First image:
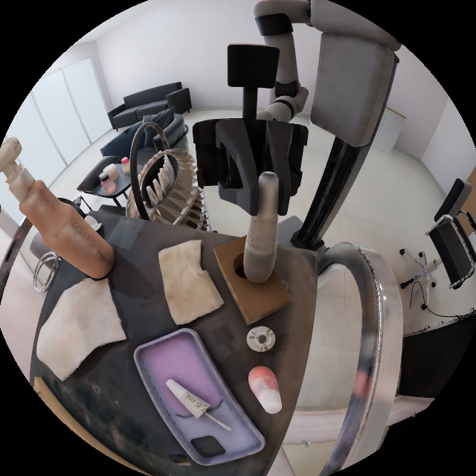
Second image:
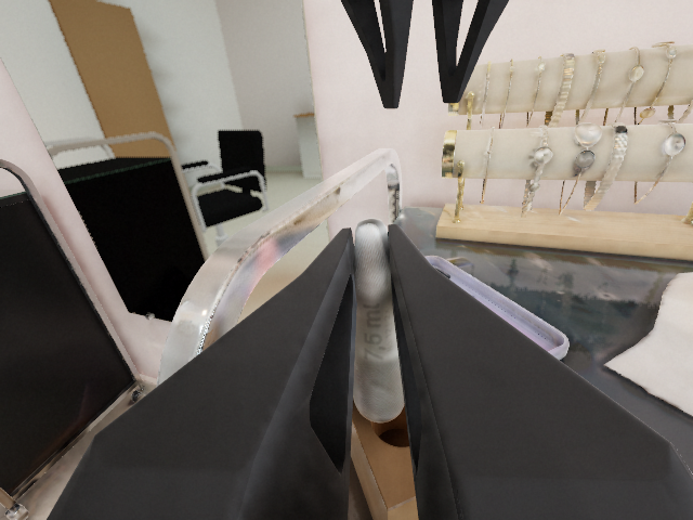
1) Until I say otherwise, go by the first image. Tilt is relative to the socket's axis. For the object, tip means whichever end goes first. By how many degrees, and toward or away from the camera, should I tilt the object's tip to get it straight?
7 degrees, away from the camera.
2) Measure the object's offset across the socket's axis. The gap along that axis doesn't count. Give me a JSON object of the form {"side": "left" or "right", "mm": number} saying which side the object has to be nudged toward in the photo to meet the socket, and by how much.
{"side": "left", "mm": 9.1}
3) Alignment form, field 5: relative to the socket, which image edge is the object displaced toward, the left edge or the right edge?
Right edge
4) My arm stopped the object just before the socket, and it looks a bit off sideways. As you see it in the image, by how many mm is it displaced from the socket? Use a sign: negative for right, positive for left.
-9.1 mm
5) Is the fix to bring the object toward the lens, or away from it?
Away from the lens, 5.6 mm.
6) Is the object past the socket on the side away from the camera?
No
